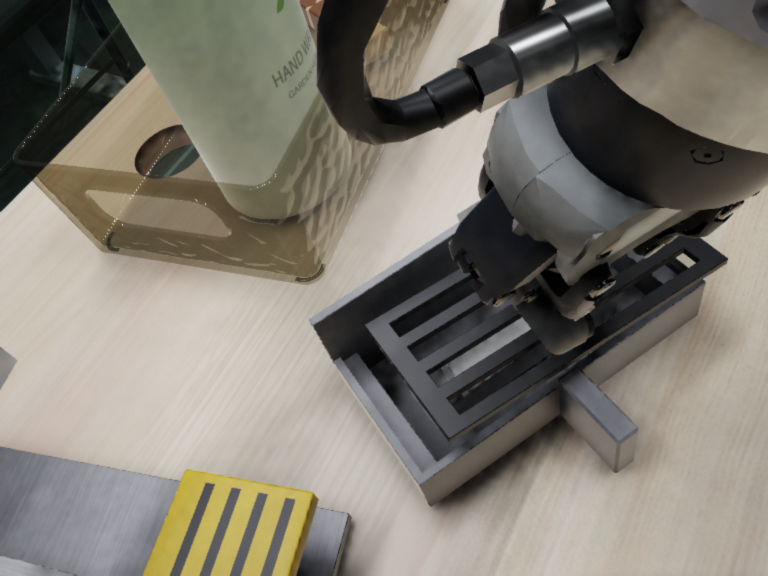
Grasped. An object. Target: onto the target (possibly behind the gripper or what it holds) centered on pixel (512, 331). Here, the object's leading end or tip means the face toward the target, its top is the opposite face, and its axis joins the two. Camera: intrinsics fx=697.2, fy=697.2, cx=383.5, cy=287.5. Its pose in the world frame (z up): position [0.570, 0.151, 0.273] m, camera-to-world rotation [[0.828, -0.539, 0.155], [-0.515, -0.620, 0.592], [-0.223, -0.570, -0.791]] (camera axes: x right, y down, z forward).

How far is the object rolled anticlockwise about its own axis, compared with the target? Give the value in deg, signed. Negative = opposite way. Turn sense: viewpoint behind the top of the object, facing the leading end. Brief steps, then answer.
Across its leading end, its midline runs from x=404, y=382 to x=668, y=219
Matched to the target, that would run from x=406, y=384 to x=666, y=218
So it's rolled about 1° clockwise
So: -1
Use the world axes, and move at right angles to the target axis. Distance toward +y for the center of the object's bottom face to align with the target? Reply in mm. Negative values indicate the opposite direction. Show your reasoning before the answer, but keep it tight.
Move to the right ≈ -13.5 mm, along [0.83, -0.55, 0.00]
Move further from the camera ≈ -5.4 mm, along [0.55, 0.83, 0.00]
y: -13.5 × -0.55 + -5.4 × 0.83 = 2.9 mm
So: 2.9
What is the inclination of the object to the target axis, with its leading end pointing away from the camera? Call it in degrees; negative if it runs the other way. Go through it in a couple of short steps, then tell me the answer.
If it were straight, the object would be seen about 34° from end-on
It's seen about 37° from end-on
Its top leans 37 - 34 = 3° further from the camera, so its leading end points nearer to the camera
So: -3
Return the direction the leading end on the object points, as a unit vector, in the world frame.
[-0.06, -0.01, -1.00]
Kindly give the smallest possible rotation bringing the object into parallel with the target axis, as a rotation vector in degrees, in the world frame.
[1, -4, 0]
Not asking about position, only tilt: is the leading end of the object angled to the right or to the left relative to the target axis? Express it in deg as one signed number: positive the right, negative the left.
-3
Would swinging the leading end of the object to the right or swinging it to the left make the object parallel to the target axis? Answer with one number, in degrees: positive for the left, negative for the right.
-3
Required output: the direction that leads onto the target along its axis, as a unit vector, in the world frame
[0.00, 0.00, -1.00]
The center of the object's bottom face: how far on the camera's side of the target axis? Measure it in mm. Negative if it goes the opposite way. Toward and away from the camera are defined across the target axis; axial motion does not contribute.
-5.4
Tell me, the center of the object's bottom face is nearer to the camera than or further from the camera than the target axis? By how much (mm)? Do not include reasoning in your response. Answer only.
5.4 mm further
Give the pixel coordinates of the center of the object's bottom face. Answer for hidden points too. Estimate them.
x=542, y=297
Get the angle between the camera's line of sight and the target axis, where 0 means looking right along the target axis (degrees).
32
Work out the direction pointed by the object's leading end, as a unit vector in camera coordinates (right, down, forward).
[0.18, 0.61, 0.77]
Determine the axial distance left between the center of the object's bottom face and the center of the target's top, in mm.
14.9
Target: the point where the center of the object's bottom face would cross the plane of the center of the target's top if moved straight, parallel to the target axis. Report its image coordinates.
x=544, y=317
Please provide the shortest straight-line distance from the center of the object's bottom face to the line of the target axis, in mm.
14.5
